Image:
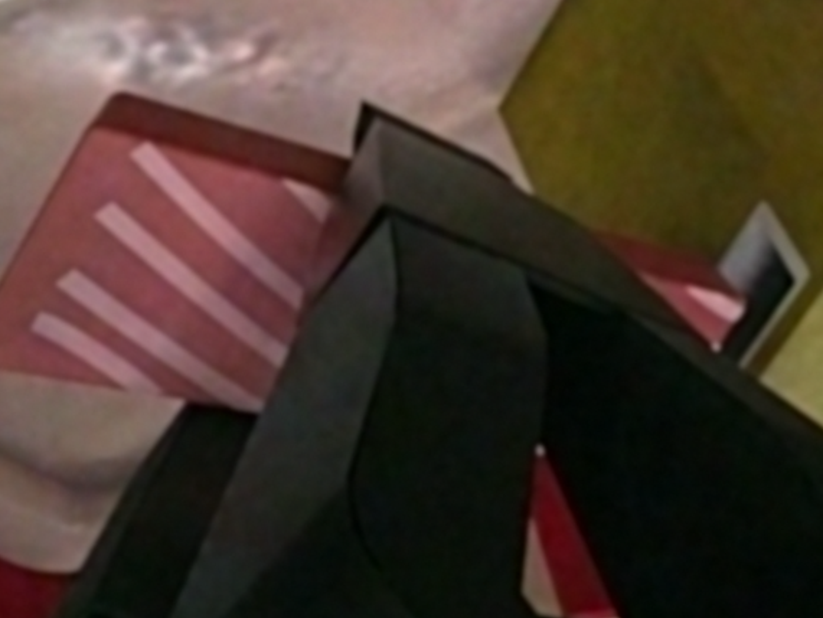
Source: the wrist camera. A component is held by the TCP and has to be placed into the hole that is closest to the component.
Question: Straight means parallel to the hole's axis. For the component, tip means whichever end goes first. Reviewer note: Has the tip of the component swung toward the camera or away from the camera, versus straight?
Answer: The tip has swung 8° away from the camera.
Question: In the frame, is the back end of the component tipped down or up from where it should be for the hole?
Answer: up
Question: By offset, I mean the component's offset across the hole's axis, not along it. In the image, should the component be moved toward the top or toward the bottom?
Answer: Top
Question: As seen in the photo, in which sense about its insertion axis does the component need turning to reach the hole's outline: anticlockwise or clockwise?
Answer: clockwise
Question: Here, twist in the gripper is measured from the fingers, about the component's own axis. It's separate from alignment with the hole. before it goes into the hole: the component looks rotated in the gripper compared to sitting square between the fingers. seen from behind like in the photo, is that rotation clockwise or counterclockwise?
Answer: counterclockwise
